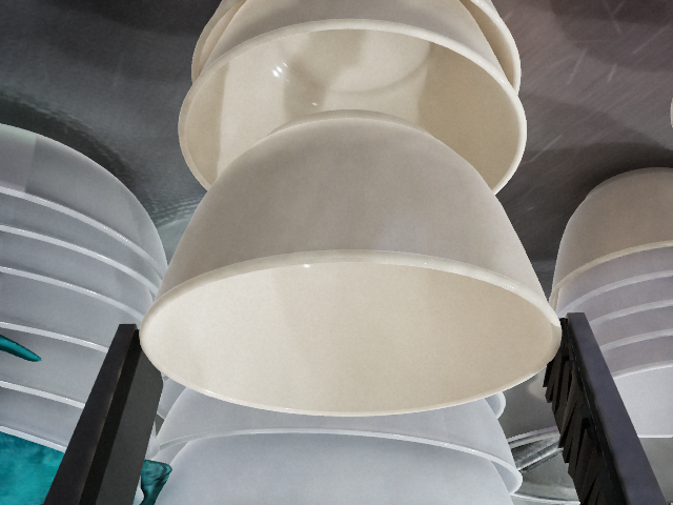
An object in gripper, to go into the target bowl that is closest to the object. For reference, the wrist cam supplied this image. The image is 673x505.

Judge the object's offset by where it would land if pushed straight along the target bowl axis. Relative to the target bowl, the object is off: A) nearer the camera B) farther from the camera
A
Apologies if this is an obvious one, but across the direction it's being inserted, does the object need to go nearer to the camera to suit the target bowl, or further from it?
further
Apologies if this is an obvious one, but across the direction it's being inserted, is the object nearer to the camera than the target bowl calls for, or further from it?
nearer
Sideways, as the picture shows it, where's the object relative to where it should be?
Too far left
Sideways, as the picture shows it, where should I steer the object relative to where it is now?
Further right
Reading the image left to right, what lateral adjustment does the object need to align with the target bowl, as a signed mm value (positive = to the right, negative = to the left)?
+0.6 mm
